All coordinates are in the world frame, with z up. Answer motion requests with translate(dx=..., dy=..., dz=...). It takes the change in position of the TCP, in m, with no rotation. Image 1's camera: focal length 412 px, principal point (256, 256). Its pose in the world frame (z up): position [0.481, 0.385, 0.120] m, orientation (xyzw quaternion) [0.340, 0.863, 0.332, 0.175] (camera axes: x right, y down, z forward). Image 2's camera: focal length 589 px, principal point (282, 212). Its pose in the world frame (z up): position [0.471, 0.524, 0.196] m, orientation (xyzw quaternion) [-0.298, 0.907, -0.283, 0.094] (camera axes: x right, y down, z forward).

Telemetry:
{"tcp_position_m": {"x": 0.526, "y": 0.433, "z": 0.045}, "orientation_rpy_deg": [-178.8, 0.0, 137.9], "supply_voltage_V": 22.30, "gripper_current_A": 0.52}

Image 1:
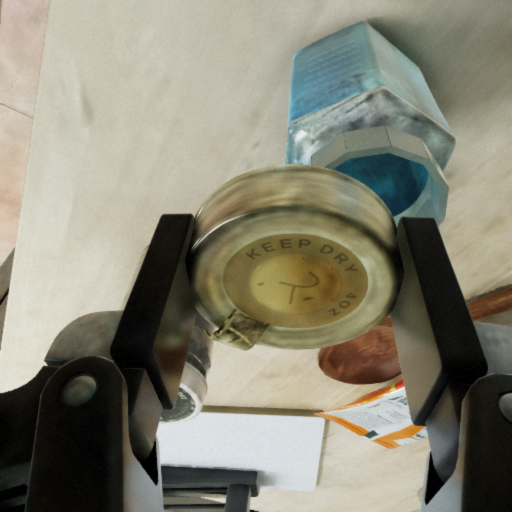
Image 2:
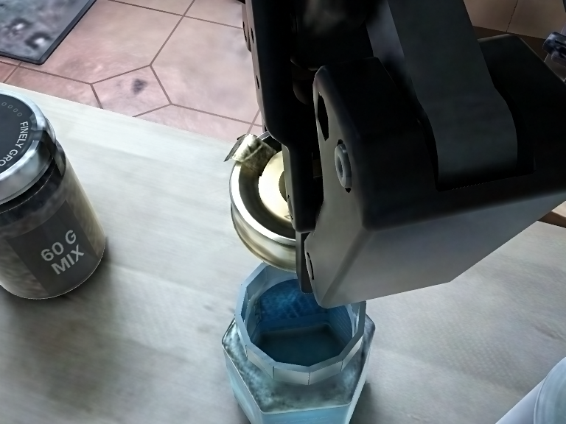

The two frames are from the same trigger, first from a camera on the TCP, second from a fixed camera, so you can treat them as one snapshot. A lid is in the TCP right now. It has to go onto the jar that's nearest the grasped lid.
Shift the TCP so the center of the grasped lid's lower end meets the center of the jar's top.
translate(dx=-0.012, dy=0.020, dz=-0.024)
